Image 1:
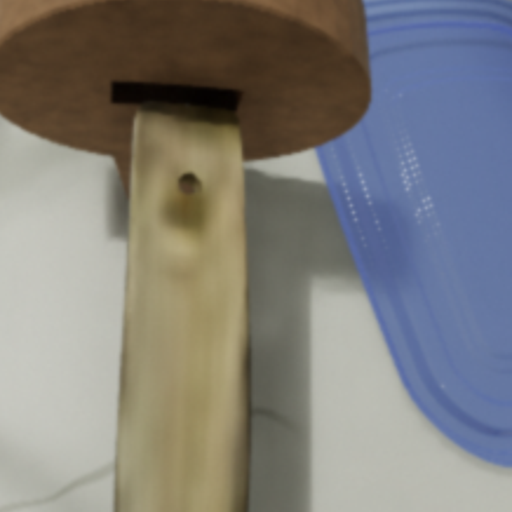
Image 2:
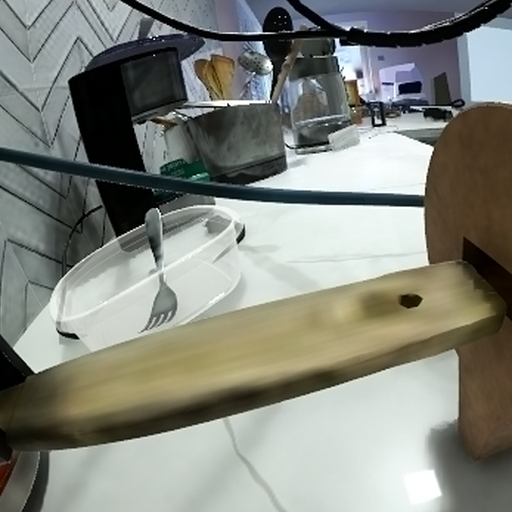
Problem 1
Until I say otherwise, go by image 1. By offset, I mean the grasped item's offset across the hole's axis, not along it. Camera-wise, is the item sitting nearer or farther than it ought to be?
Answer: farther
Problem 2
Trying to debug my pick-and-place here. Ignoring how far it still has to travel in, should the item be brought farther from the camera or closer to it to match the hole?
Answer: Closer
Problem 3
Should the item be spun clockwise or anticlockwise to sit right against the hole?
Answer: anticlockwise
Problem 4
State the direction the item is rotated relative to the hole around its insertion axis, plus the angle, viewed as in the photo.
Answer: clockwise, 5°
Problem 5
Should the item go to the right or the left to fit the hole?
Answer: It should go to the left.
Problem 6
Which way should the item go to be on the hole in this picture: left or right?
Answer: left
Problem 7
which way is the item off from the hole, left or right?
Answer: right
